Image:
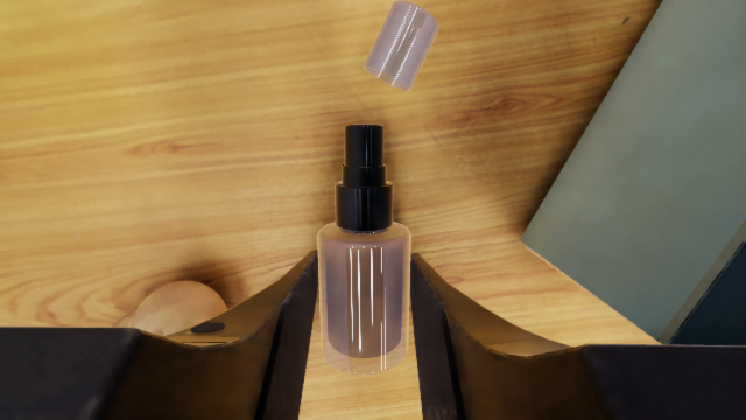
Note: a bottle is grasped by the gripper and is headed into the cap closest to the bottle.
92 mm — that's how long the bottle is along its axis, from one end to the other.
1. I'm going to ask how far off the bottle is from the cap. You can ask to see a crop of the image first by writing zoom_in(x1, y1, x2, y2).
zoom_in(170, 0, 480, 310)
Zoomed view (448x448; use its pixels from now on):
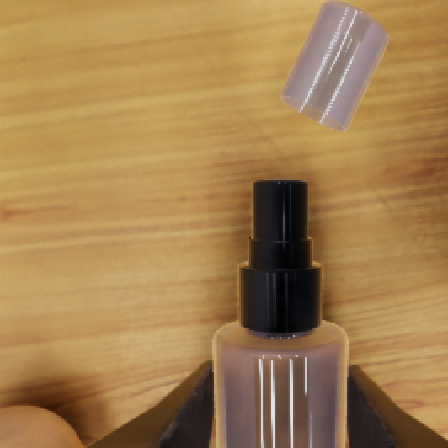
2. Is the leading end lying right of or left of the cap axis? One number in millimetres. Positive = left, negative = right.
0.4
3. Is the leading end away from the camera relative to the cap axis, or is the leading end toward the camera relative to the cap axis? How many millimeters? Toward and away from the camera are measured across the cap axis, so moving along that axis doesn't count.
Hard to tell from this view: somewhere between 7.0 mm toward and 5.0 mm away. I'd look again from closer, or from another side.
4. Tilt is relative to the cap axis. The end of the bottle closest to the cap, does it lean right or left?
It leans left.
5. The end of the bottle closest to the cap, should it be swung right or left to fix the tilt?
It should be swung right.
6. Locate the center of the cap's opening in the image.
(312, 114)
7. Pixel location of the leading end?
(279, 180)
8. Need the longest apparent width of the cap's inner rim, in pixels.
69 px
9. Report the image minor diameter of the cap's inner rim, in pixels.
11 px
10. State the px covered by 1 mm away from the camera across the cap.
0.6
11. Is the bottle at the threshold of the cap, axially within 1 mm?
no
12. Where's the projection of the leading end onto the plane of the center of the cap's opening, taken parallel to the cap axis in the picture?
(312, 110)
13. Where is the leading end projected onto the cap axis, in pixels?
(281, 181)
